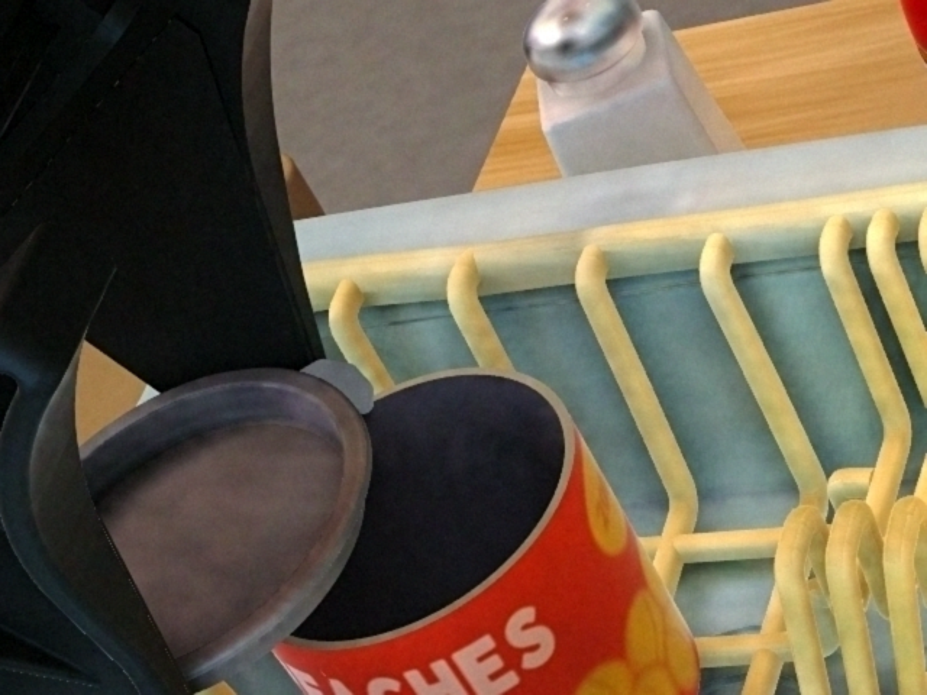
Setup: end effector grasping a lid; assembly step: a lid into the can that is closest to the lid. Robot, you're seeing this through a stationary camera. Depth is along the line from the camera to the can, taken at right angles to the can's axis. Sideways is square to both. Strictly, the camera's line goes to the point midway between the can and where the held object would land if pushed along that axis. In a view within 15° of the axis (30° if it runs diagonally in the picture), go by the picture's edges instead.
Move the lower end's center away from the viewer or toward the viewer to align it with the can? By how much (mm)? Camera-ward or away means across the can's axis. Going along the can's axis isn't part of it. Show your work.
Lower end at (198, 558), can at (401, 504)
Gap along the axis ≈ 19.4 mm
Pushed straight in, it lands at (256, 639)
Its miss has a component of 28.9 px toward the viewer
Scale that way ≈ 3.77 px/mm
Offset = 28.9 / 3.77 = 7.7 mm
So: Away, 7.7 mm
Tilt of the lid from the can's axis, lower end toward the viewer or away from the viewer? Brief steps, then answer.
If it were straight, the lid would be seen about 55° from end-on
It's seen about 53° from end-on
Its tail end leans 55 - 53 = 2° toward the viewer, so its lower end points away from the viewer
So: Away
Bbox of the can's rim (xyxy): [242, 375, 566, 643]
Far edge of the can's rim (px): (338, 421)
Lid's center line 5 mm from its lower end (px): (183, 537)
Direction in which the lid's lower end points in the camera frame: [0.42, 0.69, 0.60]
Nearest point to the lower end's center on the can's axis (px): (348, 421)
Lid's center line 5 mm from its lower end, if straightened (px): (183, 537)
